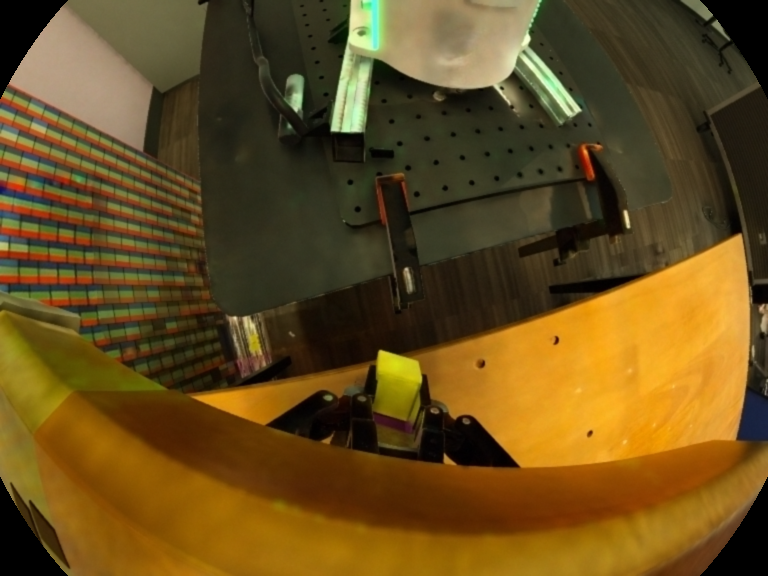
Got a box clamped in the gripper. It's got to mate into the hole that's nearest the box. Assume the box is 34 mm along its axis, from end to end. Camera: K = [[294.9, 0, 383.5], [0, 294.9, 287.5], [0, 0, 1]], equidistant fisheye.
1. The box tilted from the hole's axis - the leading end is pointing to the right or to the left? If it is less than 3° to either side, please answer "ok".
ok
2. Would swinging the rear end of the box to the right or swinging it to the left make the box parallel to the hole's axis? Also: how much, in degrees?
0°
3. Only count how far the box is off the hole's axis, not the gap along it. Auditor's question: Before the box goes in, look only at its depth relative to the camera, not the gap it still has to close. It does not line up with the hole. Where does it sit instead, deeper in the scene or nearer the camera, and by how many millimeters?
Deeper in the scene, 3.6 mm
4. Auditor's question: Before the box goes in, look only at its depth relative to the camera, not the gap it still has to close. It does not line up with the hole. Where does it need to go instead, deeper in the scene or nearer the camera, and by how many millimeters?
Nearer the camera, 3.6 mm
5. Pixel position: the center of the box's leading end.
(388, 403)
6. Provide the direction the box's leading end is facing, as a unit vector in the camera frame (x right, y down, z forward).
[-0.20, 0.92, 0.33]
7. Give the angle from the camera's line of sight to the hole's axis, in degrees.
48°
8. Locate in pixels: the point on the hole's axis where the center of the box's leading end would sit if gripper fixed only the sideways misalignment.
(392, 408)
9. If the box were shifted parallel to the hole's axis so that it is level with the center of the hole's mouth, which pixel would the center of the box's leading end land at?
(387, 408)
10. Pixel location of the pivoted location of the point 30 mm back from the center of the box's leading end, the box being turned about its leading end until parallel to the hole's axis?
(397, 371)
